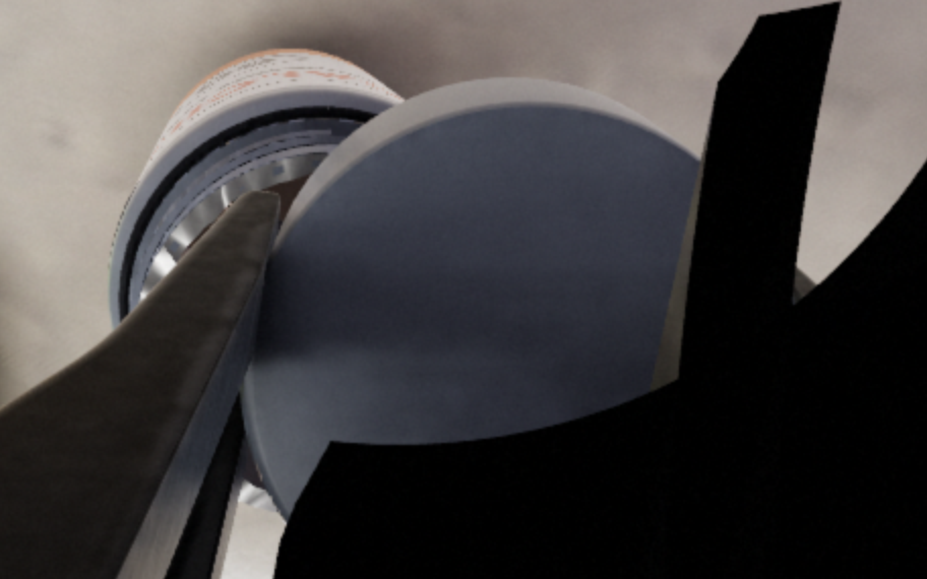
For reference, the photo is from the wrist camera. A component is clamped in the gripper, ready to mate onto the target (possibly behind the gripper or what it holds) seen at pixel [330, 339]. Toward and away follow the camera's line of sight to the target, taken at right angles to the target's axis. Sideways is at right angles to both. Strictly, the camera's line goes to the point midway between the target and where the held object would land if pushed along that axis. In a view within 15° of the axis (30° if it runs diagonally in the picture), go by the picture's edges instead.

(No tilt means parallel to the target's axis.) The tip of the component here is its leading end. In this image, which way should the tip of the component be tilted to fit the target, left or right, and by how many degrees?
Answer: Left, 8 degrees
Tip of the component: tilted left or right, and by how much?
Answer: Right by 8°
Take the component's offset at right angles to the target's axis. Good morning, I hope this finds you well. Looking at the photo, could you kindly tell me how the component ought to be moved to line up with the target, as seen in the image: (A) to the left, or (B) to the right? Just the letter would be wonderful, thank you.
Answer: A
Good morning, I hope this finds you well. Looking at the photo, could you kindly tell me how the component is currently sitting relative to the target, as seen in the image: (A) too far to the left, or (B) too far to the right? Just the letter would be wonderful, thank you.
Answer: B
